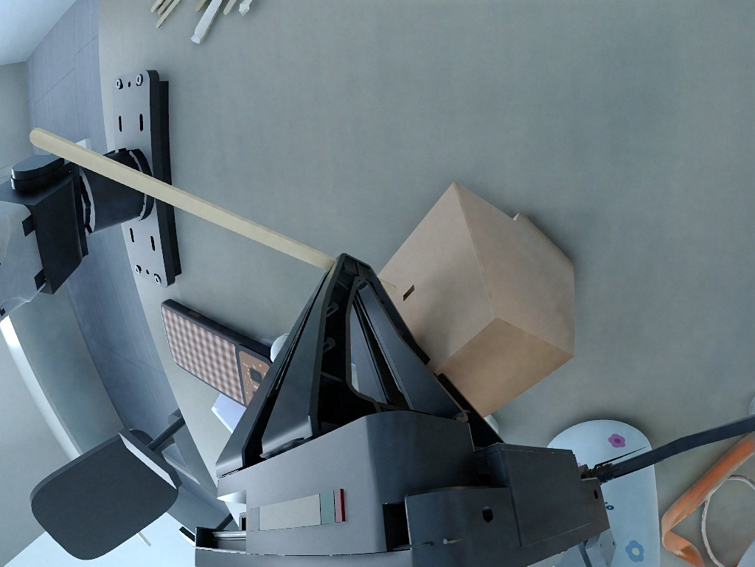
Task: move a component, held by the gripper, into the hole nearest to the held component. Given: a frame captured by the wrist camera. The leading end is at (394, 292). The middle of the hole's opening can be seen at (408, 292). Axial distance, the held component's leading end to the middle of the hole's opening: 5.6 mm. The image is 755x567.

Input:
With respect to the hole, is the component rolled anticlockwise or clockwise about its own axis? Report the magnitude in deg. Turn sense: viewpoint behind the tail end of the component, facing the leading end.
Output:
Unclear from this view: somewhere between 28 degrees clockwise and 5 degrees anticlockwise. I'd look again from closer, or from another side.

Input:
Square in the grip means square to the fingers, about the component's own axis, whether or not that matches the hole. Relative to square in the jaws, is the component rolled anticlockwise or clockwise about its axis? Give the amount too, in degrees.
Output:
Unclear from this view: probably between 26 degrees clockwise and 6 degrees anticlockwise. I'd look again from closer, or from another side.

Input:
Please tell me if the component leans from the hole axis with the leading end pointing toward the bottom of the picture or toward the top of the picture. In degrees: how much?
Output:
1 degree up

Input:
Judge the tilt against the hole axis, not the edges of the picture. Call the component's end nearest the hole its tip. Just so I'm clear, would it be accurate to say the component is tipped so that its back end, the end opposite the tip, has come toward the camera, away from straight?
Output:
Yes

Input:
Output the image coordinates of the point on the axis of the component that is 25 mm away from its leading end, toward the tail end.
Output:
(344, 270)

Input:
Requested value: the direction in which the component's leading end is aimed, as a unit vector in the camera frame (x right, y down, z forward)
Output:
[0.75, 0.33, 0.57]

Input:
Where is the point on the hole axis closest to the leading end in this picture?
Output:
(397, 287)

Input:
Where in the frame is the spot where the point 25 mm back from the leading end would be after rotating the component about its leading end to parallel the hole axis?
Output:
(338, 266)

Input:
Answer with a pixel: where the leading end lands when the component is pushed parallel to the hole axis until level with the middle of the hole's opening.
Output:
(406, 297)
